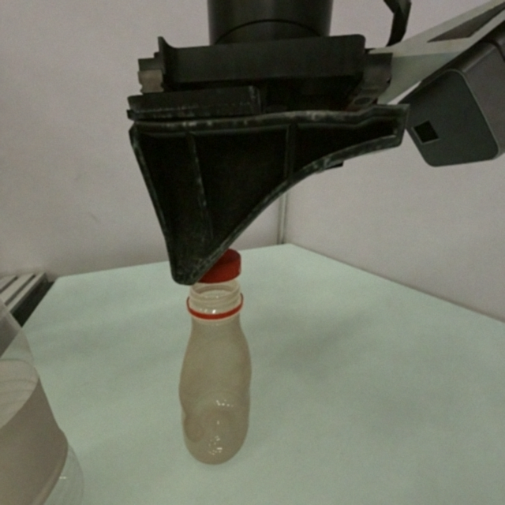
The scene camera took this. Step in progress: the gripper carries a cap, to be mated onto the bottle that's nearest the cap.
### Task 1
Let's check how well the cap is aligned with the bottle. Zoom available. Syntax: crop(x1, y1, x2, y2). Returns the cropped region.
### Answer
crop(180, 210, 280, 310)
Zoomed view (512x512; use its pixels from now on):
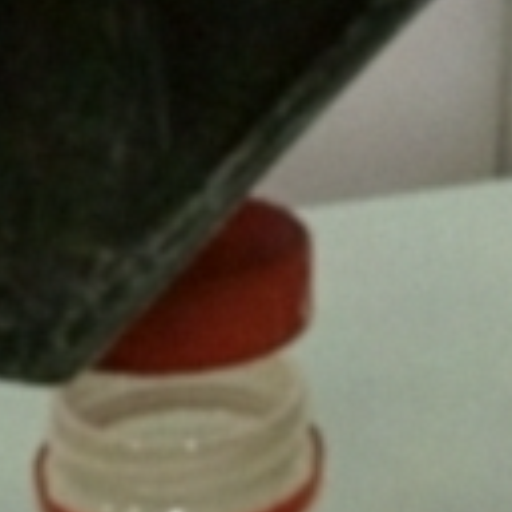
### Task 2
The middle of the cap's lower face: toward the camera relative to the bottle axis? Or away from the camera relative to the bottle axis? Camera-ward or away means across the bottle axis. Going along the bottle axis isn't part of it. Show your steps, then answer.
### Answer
Bottom at (167, 309), bottle at (180, 380)
Gap along the axis ≈ 9.6 mm
Pushed straight on, it lands at (169, 372)
Its miss has a component of 8.7 px away from the camera
Scale that way ≈ 3.29 px/mm
Offset = 8.7 / 3.29 = 2.6 mm
Final answer: Away
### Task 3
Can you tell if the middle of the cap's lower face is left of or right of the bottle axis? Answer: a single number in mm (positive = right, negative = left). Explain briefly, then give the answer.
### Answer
Bottom at (167, 309), bottle at (180, 380)
Gap along the axis ≈ 9.6 mm
Pushed straight on, it lands at (169, 372)
Its miss has a component of 10.5 px left
Scale that way ≈ 7.34 px/mm
Offset = 10.5 / 7.34 = 1.4 mm
Final answer: -1.4
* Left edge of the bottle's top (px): (49, 388)
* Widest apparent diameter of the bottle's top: 253 px
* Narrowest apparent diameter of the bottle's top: 116 px
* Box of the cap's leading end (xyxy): [14, 257, 312, 378]
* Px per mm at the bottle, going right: 7.4
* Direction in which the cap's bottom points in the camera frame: [-0.05, 0.95, 0.32]
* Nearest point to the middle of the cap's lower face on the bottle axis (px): (178, 317)
